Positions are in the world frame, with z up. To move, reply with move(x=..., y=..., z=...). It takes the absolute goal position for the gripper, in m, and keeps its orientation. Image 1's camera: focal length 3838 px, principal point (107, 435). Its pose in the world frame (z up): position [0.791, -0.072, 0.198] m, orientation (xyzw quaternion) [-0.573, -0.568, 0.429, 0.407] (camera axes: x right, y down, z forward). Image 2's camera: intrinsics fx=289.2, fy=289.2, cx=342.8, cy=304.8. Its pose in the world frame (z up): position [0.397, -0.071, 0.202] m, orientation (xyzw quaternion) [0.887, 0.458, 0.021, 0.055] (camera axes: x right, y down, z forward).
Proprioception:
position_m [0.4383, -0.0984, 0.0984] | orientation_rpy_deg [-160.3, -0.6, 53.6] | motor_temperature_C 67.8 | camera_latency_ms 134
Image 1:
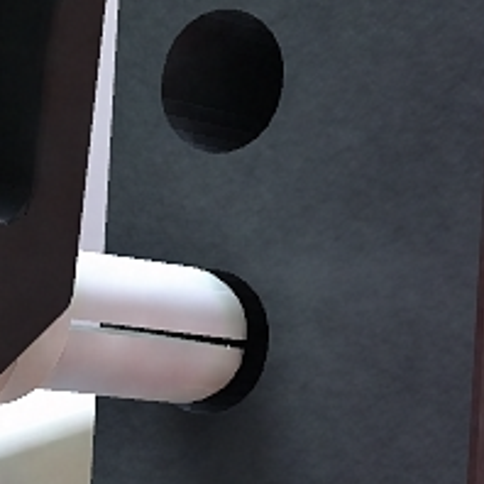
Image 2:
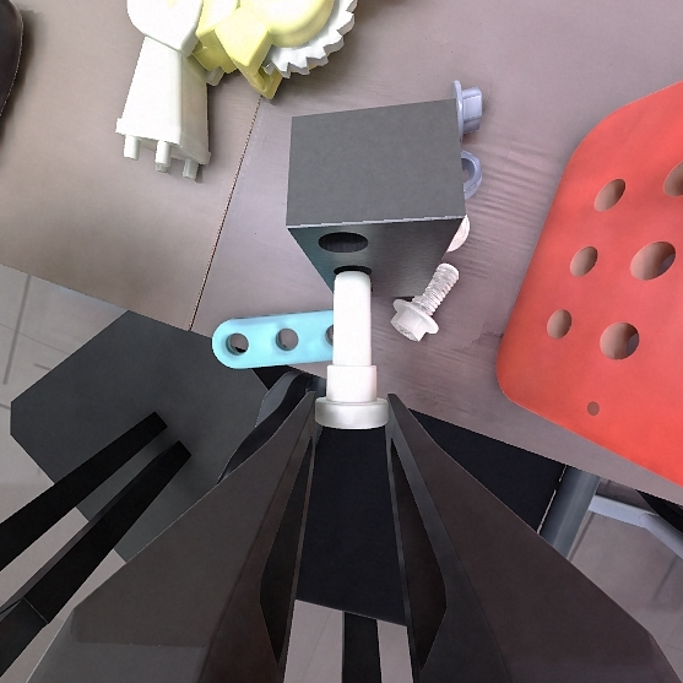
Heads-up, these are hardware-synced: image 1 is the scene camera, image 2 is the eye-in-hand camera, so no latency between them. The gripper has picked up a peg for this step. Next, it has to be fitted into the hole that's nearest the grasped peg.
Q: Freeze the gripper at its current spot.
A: move(x=0.4383, y=-0.0984, z=0.0984)

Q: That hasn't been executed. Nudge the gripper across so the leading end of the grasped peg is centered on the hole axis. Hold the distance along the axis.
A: move(x=0.4385, y=-0.0984, z=0.0981)
